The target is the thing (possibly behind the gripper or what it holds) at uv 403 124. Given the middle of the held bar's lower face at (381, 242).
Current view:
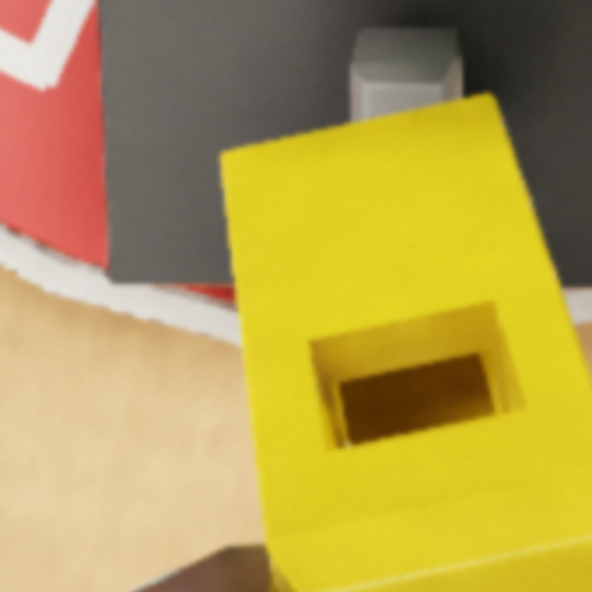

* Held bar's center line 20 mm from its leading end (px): (426, 442)
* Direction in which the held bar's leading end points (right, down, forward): [-0.06, -0.51, 0.86]
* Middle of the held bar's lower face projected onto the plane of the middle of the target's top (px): (399, 131)
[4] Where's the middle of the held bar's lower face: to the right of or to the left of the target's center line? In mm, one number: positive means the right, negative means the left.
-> 0
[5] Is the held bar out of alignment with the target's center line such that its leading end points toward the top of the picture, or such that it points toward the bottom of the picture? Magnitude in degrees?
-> Up, 10 deg
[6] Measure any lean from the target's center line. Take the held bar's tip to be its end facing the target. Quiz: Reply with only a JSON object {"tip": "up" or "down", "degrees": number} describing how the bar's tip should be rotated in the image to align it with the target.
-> {"tip": "down", "degrees": 10}
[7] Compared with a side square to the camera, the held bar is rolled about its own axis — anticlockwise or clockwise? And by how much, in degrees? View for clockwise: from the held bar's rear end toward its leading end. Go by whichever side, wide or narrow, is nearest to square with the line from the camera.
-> Clockwise, 1 deg
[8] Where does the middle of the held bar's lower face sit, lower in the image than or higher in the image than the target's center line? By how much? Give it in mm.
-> 0 mm
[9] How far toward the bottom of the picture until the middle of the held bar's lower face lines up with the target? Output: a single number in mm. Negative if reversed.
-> 0
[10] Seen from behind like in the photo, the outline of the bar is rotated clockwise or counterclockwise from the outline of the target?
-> counterclockwise
